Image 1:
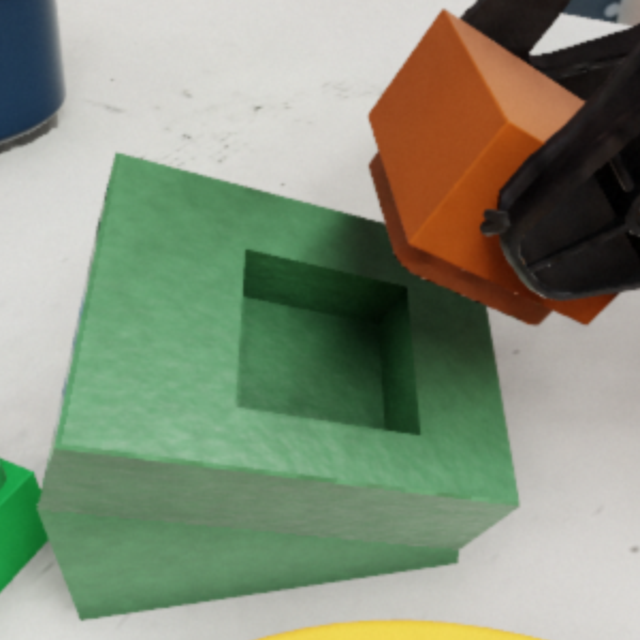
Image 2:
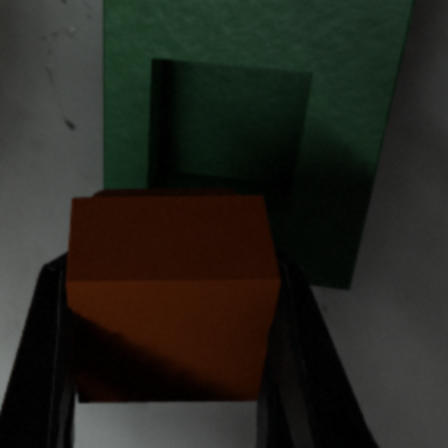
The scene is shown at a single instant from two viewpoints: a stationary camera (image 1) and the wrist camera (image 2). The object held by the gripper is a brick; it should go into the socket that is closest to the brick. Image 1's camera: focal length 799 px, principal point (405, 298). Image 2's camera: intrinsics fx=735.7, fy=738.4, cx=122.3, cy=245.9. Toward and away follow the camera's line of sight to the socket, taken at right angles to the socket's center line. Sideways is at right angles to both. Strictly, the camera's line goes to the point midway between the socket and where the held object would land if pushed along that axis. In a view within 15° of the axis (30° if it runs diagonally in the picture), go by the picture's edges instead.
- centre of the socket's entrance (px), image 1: (330, 340)
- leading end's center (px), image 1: (452, 243)
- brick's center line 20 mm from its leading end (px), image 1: (540, 138)
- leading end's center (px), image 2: (163, 242)
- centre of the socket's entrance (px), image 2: (223, 139)
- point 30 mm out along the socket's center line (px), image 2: (205, 205)
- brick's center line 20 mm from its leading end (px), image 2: (168, 327)
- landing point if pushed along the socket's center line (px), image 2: (194, 152)
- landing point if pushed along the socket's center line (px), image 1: (352, 373)
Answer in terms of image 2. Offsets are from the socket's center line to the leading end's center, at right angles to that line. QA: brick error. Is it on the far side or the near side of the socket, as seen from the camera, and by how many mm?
Far side, 5.2 mm
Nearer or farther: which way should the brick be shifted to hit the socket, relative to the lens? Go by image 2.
Nearer
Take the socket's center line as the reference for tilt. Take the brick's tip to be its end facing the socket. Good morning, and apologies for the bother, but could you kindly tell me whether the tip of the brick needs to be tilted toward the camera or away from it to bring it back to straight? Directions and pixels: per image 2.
Away
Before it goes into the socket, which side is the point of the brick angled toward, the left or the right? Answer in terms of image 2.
It's angled toward the left.
